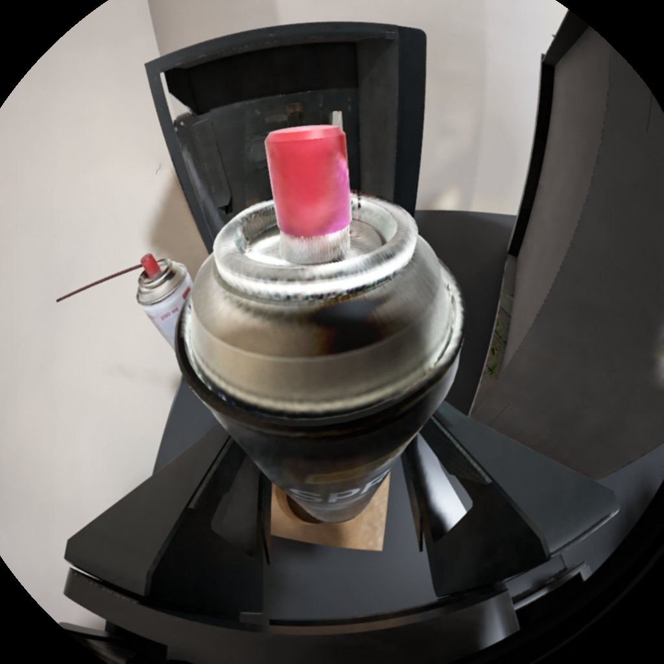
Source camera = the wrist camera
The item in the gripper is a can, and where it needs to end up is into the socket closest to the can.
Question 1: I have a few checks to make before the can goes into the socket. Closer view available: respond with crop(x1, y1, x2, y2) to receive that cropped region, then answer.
crop(110, 240, 460, 590)
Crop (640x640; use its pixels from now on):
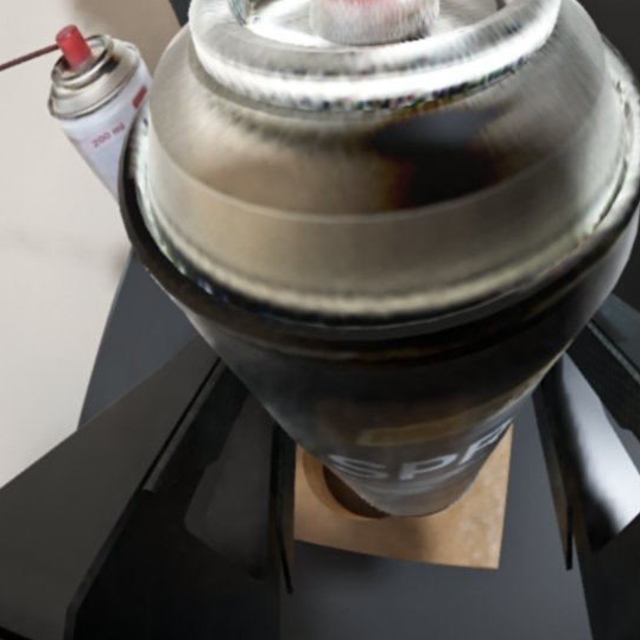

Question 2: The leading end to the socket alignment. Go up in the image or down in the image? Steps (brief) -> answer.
Leading end at (411, 448), socket at (364, 457)
Gap along the axis ≈ 26.7 mm
Pushed straight in, it lands at (418, 455)
Its miss has a component of 2.5 px up in the image
Scale that way ≈ 2.26 px/mm
Offset = 2.5 / 2.26 = 1.1 mm
=> down

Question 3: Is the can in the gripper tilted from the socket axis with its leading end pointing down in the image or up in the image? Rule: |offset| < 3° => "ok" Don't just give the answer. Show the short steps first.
Leading end at (411, 448)
50 mm back along its center line: (409, 415)
If it were straight, that would be at (394, 427)
The difference has a component of 12.3 px up in the image
At about 3.42 px/mm, that's 12.3 / 3.42 = 3.6 mm
Its tail end leans asin(3.6 / 50) = 4° that way, so its leading end points down in the image
=> down

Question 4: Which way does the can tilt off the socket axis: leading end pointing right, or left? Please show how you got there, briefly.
Leading end at (411, 448)
50 mm back along its center line: (409, 415)
If it were straight, that would be at (394, 427)
The difference has a component of 15.1 px right
At about 3.61 px/mm, that's 15.1 / 3.61 = 4.2 mm
Its tail end leans asin(4.2 / 50) = 5° that way, so its leading end points left
=> left
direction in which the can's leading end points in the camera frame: [0.02, 0.68, 0.73]
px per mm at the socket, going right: 2.3
